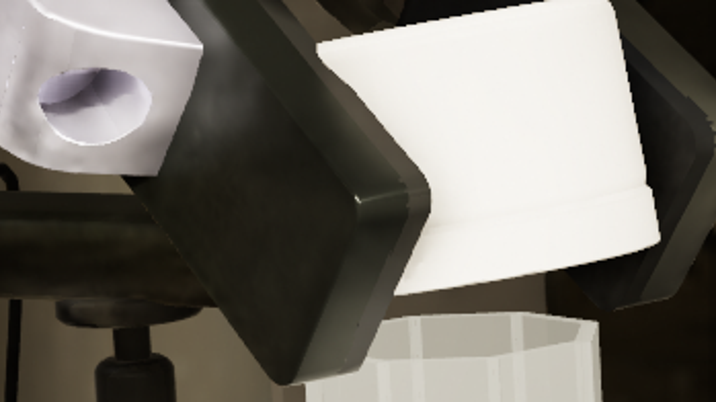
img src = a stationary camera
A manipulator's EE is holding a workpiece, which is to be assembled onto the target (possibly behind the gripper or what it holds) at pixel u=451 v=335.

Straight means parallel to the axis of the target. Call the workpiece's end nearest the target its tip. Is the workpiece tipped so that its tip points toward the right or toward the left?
Its tip points toward the right.
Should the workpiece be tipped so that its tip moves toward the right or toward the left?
Its tip should move toward the left.
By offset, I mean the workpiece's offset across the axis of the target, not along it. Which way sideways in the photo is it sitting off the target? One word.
right
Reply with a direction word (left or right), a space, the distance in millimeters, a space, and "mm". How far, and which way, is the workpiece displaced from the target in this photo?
right 2.4 mm
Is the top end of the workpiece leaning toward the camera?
No
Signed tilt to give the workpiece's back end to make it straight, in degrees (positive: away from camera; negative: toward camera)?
-5.6°
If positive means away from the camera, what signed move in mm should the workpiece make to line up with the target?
+2.5 mm
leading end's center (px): (476, 274)
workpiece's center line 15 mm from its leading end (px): (446, 100)
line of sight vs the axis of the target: 80.2°
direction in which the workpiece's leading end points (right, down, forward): [0.17, 0.98, 0.04]
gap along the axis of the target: 5.6 mm
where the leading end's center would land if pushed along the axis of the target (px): (479, 339)
